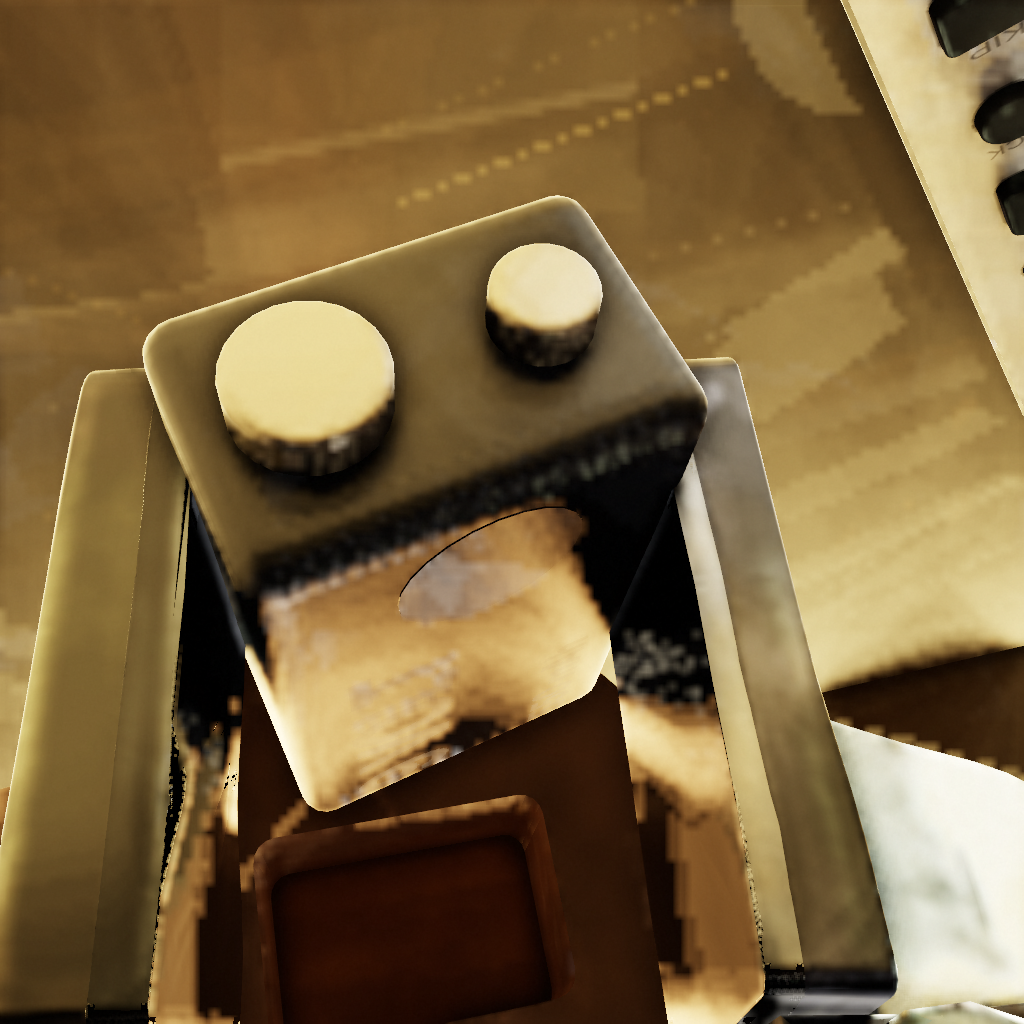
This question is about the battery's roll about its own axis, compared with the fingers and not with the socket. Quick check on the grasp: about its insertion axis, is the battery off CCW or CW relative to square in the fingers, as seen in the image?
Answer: CCW

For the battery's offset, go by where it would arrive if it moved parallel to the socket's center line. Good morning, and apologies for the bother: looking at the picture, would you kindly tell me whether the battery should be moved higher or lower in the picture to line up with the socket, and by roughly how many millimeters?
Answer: Lower, by 17.4 mm

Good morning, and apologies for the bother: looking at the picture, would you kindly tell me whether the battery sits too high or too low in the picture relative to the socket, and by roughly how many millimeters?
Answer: Too high, by 17.4 mm

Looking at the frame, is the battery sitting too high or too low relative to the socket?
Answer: Too high

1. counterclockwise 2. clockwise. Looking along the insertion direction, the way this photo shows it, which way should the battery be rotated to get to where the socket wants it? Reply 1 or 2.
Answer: 2

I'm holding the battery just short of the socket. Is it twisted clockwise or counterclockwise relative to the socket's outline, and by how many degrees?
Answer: Counterclockwise, 15 degrees.
